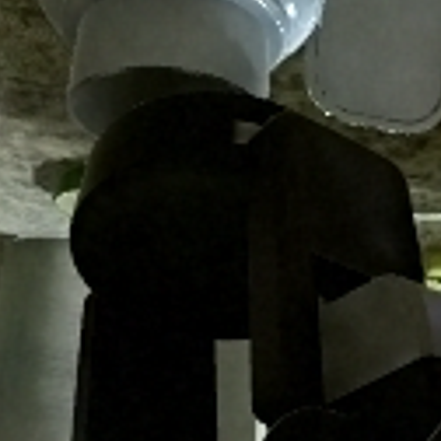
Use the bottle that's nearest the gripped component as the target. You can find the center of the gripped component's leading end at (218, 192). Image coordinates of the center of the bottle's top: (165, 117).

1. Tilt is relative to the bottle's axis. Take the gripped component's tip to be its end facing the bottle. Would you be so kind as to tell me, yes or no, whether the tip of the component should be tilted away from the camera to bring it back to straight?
No
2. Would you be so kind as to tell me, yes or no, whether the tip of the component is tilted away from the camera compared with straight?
Yes
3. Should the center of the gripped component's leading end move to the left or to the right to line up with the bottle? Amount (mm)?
Left, 8.9 mm
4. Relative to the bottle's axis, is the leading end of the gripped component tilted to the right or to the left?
Right
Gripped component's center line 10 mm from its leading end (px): (213, 244)
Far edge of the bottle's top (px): (165, 157)
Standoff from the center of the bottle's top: 11.9 mm
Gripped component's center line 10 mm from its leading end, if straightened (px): (214, 257)
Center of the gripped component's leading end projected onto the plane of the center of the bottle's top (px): (222, 121)
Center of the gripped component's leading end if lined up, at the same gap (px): (158, 188)
